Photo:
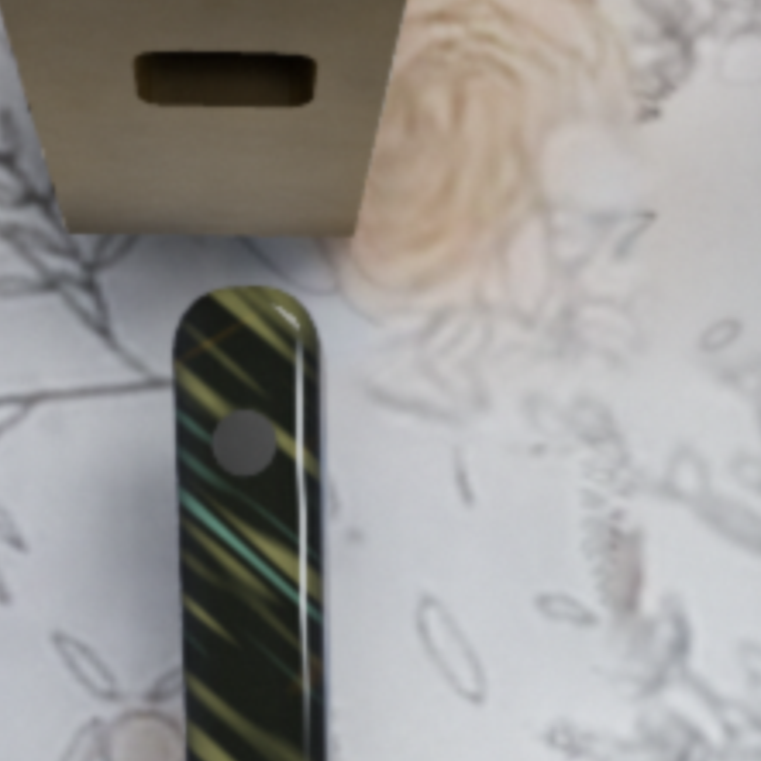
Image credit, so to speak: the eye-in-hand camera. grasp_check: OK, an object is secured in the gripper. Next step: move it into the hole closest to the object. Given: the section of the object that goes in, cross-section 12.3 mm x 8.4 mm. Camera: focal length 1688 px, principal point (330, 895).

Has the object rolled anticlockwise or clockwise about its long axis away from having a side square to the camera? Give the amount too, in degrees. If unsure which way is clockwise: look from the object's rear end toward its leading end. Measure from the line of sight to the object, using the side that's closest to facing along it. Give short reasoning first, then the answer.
Across its leading end, its midline runs from (193, 298) to (303, 292)
Square to the camera, that would run from (192, 295) to (304, 294)
So it's rolled about 9° anticlockwise
Answer: Anticlockwise, 9 degrees

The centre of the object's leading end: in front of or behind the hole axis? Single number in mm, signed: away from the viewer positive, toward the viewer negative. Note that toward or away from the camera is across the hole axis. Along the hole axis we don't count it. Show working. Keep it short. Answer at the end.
Leading end at (248, 295), hole at (225, 80)
Gap along the axis ≈ 16.8 mm
Pushed straight in, it lands at (246, 88)
Its miss has a component of 7.9 px away from the viewer
Scale that way ≈ 4.97 px/mm
Offset = 7.9 / 4.97 = 1.6 mm
Answer: 1.6

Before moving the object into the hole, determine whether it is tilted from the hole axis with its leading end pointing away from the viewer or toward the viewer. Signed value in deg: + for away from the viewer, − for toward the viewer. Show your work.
If it were straight, the object would be seen about 74° from end-on
It's seen about 74° from end-on
Its rear end leans 74 - 74 = 0°
Answer: 0

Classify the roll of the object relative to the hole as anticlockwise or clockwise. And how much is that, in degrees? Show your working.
Across its leading end, its midline runs from (193, 298) to (303, 292)
Matched to the hole, that would run from (192, 295) to (304, 294)
So it's rolled about 10° anticlockwise
Answer: Anticlockwise, 10 degrees
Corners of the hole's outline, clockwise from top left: (130, 50), (318, 53), (312, 108), (138, 105)
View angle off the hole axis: 68 degrees
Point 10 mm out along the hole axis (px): (226, 205)
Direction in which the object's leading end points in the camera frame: [-0.02, -1.00, -0.07]
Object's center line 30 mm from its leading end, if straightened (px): (252, 655)
